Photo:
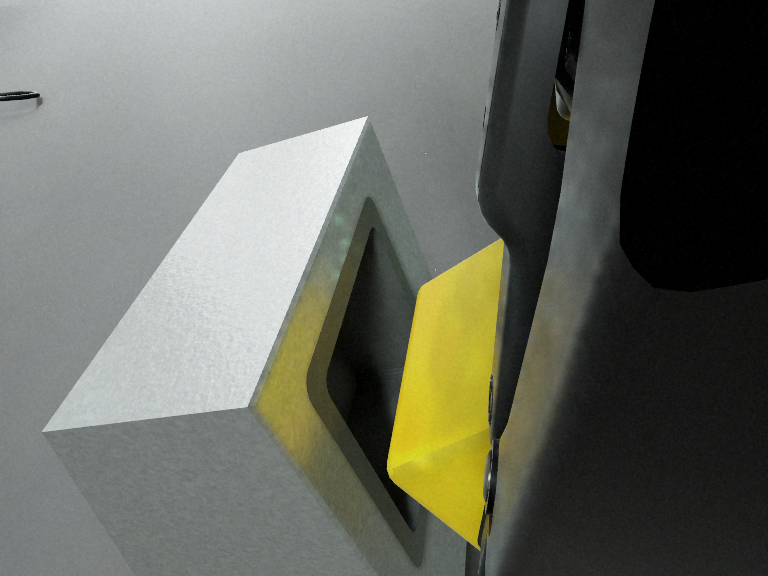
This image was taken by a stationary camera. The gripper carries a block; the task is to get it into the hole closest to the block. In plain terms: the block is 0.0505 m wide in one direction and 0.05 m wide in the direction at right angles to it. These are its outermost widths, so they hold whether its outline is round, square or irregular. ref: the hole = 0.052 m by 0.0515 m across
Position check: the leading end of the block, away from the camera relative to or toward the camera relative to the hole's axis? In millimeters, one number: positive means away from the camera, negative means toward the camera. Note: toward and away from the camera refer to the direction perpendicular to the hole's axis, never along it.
-8
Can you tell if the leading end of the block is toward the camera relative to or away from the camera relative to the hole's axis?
toward
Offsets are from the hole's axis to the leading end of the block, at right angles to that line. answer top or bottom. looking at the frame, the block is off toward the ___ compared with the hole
bottom
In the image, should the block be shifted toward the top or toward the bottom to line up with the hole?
Toward the top
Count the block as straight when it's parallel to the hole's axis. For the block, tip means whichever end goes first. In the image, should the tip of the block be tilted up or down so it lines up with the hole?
up
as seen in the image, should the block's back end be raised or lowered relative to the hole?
it should be lowered.
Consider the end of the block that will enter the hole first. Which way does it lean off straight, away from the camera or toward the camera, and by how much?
Away from the camera, 16.4°
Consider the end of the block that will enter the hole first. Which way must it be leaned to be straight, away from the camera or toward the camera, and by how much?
Toward the camera, 16.4°
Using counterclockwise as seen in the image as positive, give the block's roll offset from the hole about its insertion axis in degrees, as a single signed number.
-1.6
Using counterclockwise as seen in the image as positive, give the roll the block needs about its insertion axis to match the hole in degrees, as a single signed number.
1.6
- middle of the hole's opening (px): (393, 374)
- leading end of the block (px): (478, 439)
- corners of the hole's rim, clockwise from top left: (373, 221), (436, 368), (415, 538), (322, 385)
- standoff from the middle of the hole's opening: 20 mm
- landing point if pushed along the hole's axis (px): (389, 447)
